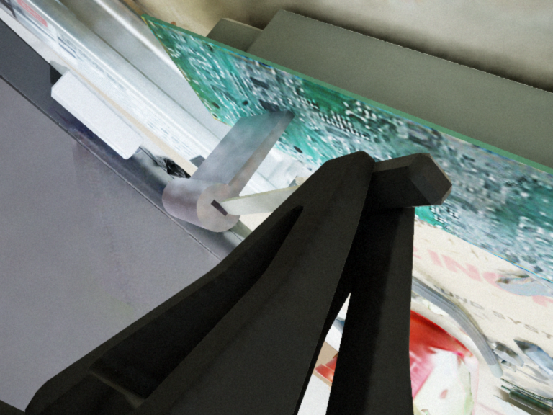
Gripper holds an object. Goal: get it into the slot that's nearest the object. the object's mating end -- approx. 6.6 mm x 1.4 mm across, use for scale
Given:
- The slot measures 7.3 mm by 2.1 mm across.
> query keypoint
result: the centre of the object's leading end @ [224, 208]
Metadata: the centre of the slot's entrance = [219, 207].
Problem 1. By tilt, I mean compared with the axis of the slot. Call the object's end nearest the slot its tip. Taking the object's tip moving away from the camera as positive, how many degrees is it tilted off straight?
3.7°
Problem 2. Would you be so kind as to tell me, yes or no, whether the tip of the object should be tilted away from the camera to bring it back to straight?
No
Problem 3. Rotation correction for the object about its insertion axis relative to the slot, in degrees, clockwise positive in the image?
-7.2
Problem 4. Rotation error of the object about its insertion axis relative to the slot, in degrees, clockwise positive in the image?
+7.2
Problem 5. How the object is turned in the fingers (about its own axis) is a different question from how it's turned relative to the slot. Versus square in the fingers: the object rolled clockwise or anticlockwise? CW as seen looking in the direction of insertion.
clockwise
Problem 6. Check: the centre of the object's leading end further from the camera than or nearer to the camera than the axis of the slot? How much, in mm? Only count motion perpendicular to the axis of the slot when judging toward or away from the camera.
0 mm
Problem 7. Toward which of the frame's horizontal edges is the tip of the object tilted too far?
Toward the bottom edge
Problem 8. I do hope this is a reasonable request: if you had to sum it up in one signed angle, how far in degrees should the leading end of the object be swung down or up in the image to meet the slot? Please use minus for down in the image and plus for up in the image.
+7.0°
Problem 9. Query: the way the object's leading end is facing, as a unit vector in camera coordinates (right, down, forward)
[-0.40, 0.05, 0.91]
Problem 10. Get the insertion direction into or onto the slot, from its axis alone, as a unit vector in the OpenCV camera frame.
[-0.43, -0.09, 0.90]
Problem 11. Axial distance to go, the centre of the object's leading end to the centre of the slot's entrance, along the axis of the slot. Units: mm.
3 mm
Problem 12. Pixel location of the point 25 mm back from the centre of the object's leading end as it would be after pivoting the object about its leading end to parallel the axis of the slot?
[251, 215]
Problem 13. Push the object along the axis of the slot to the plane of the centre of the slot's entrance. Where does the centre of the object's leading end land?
[221, 207]
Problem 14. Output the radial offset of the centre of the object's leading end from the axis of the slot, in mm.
0 mm
